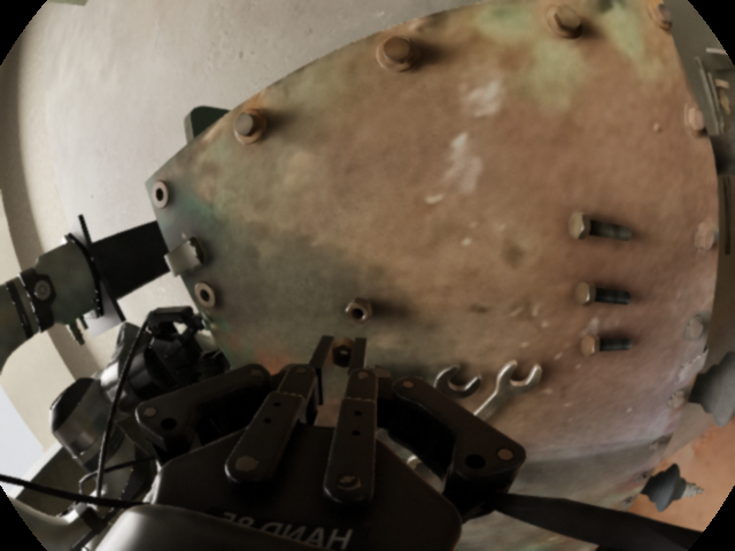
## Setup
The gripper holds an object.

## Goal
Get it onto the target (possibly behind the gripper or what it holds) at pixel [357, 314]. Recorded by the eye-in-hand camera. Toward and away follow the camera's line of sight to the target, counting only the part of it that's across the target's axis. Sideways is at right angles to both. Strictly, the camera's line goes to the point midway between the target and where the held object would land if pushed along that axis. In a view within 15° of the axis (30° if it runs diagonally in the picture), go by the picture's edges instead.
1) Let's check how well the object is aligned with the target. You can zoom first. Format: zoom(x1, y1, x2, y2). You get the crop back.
zoom(300, 280, 420, 400)
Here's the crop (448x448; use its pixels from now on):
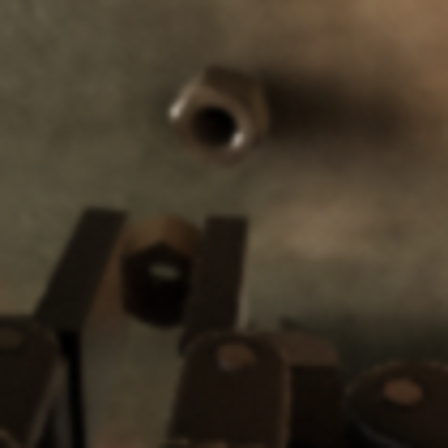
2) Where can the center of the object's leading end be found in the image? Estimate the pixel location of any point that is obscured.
(168, 255)
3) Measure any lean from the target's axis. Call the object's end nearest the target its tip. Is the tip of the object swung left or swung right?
It's swung left.
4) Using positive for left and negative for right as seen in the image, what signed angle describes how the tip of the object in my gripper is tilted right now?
7°
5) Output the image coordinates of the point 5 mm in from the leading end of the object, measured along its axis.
(164, 274)
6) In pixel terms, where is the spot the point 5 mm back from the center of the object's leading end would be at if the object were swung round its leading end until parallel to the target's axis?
(159, 274)
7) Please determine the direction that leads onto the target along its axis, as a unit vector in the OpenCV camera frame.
[0.20, -0.36, 0.91]
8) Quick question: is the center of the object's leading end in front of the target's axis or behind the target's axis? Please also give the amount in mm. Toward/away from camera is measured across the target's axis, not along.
Behind, 8 mm
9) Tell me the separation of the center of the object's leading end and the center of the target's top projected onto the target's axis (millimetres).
26 mm
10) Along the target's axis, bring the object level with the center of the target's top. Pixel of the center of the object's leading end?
(208, 168)
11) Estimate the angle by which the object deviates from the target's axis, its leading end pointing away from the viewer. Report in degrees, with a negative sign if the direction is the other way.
4
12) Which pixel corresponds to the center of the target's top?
(215, 128)
